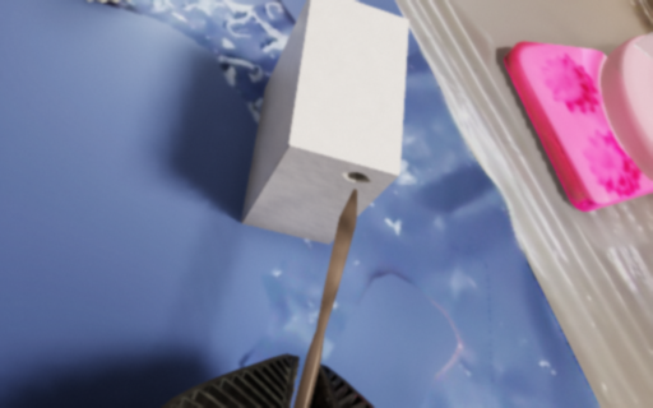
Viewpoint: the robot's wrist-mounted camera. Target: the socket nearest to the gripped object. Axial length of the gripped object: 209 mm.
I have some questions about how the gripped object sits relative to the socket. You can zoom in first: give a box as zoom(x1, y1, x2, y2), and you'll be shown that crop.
zoom(280, 120, 410, 250)
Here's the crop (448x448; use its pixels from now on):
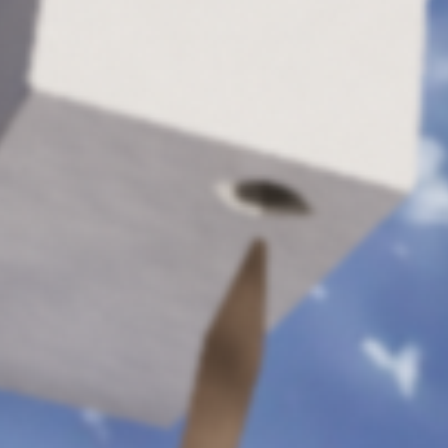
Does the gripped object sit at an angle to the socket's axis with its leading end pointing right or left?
Right
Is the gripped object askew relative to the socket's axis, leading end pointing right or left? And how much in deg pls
Right, 7°
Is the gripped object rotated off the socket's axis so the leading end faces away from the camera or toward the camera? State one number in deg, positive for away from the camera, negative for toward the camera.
1
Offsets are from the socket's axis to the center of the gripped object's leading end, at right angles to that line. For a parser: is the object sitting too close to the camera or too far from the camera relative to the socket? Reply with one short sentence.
It is too far from the camera.
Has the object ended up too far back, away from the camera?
Yes
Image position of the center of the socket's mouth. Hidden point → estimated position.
(263, 199)
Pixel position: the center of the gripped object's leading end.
(260, 241)
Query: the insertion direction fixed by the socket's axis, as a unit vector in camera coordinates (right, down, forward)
[0.10, -0.89, 0.45]
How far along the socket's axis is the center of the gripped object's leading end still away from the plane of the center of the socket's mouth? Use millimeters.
2 mm
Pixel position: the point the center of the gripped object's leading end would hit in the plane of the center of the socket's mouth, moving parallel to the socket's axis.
(263, 215)
